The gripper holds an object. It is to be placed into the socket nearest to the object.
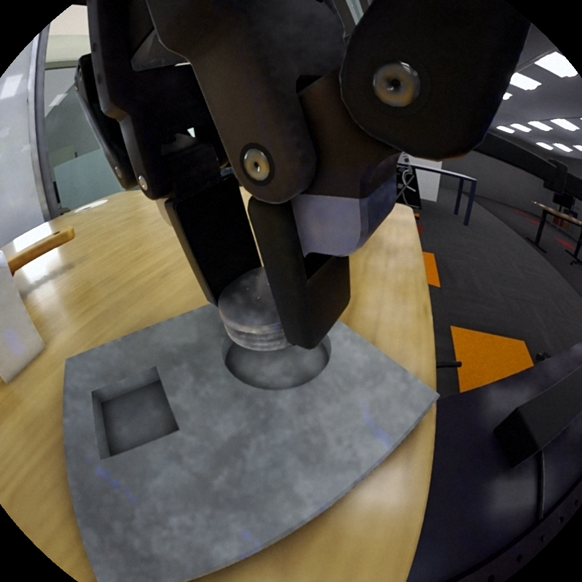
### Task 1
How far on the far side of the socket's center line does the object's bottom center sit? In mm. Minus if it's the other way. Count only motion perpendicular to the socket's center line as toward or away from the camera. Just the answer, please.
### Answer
1.9

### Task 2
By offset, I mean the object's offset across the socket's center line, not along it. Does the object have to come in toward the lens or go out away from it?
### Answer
in

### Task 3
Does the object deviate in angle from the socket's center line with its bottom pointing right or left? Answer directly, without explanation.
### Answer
Right

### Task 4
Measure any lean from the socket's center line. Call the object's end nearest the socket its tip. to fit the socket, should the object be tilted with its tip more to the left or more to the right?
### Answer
left
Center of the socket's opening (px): (276,344)
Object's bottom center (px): (273,313)
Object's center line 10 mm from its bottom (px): (267,286)
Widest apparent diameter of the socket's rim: 110 px
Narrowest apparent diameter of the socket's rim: 78 px
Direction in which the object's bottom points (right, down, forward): [0.13, 0.81, 0.57]
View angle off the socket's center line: 44°

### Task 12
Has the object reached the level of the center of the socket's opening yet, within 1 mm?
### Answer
No
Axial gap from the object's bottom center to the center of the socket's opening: 11.8 mm
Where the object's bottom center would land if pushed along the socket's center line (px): (275,340)
